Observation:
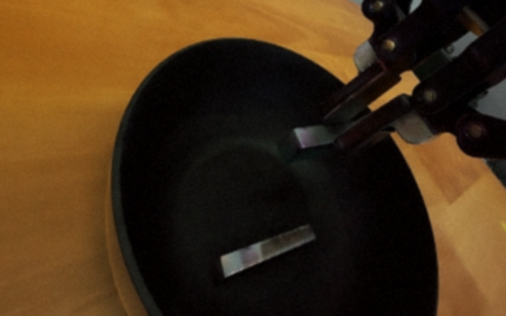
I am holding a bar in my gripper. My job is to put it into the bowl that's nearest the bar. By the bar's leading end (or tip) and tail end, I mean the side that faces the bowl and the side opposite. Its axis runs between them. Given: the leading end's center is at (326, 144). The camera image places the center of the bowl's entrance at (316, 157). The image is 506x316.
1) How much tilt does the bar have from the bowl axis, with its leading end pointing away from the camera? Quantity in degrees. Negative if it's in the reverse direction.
4
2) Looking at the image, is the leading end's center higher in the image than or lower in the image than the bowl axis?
higher
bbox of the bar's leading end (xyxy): [275, 130, 365, 165]
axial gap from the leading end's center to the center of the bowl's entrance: 11 mm
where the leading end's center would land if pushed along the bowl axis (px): (313, 156)
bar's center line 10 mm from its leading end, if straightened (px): (339, 133)
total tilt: 4°
